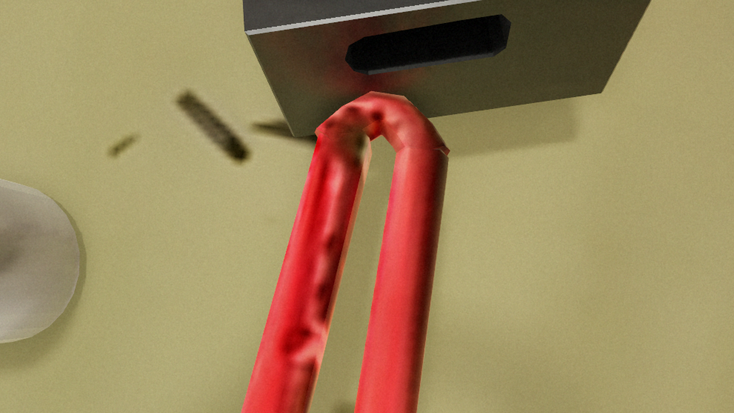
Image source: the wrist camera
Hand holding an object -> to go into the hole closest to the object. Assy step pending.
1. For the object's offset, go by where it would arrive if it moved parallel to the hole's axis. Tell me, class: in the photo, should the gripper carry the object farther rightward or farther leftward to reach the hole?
It should carry it farther rightward.

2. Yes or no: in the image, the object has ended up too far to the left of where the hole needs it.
Yes

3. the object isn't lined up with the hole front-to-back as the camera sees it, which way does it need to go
forward, toward the camera

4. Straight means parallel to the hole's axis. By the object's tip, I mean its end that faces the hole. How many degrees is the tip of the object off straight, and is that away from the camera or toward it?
4°, away from the camera

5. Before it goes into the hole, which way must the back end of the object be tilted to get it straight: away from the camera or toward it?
The back end must be tilted 4° away from the camera.

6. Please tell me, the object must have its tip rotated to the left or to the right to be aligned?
To the left.

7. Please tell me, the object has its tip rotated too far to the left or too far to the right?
Too far to the right.
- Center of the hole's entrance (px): (426, 47)
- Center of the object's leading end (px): (389, 96)
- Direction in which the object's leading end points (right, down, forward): [0.19, -0.92, 0.36]
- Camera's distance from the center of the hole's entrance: 9.4 cm

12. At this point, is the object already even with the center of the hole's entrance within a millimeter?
Yes
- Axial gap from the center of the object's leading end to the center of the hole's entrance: 1 mm
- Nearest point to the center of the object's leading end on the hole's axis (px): (427, 52)
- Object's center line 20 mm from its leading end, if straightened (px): (405, 210)
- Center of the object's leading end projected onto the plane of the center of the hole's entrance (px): (388, 91)
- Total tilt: 18°
